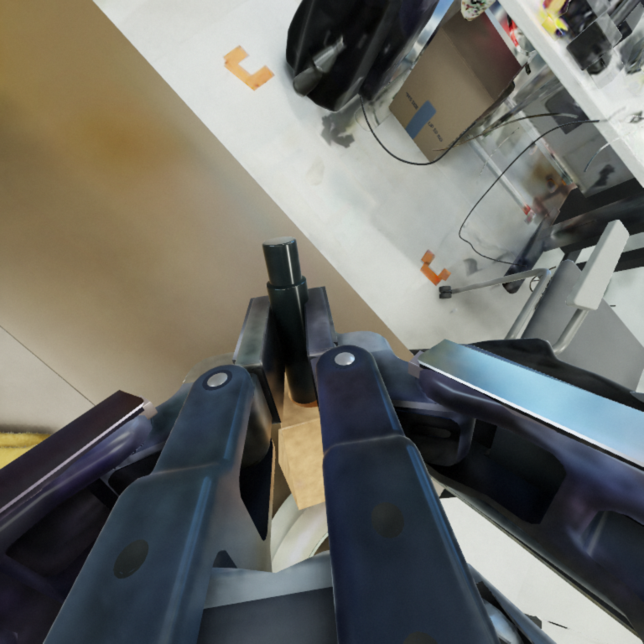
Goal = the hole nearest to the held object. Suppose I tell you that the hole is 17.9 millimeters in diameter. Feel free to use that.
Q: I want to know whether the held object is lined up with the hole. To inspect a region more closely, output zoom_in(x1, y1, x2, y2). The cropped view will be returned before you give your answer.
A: zoom_in(200, 290, 400, 490)
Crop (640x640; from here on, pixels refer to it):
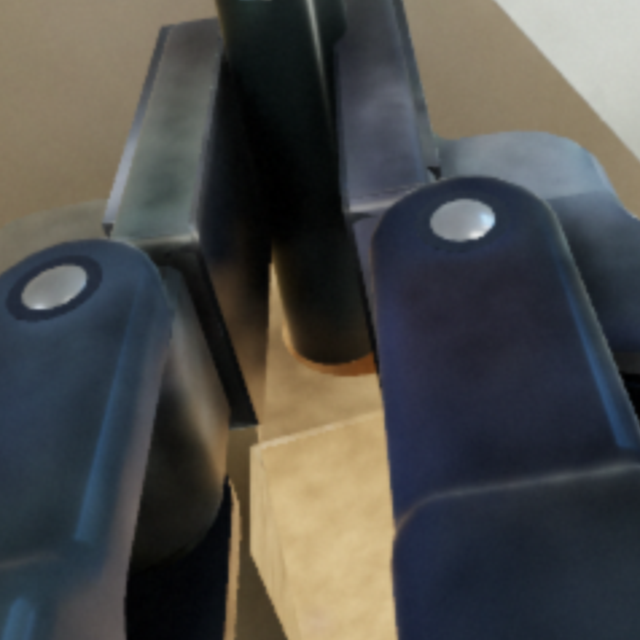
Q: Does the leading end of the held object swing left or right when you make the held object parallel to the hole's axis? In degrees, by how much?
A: left, 2°
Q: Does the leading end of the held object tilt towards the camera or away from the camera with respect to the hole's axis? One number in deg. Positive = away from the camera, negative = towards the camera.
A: 1
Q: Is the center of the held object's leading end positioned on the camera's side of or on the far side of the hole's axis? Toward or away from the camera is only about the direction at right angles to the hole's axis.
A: camera's side
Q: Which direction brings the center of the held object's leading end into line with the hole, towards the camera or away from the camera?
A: away
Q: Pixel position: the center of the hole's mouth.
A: (357, 320)
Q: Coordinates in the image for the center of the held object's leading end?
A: (340, 328)
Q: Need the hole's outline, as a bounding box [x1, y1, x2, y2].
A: [282, 271, 432, 376]
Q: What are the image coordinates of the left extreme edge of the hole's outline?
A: (281, 331)
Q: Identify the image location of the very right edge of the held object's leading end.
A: (390, 319)
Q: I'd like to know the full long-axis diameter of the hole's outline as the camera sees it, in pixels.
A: 151 px
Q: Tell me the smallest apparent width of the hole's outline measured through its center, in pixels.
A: 103 px
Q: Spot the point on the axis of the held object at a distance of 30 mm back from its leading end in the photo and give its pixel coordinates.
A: (299, 105)
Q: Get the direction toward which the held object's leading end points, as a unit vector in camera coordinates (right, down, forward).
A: [0.11, 0.86, 0.49]
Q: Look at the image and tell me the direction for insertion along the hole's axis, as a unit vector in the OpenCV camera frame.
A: [0.08, 0.87, 0.48]
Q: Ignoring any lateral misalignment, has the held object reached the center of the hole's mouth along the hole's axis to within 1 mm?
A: yes
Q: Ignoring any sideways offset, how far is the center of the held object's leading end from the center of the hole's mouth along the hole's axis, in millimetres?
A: 0.9 mm
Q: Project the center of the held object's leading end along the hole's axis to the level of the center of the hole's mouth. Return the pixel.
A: (340, 333)
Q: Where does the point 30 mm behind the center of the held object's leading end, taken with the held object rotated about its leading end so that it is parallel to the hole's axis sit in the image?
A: (308, 102)
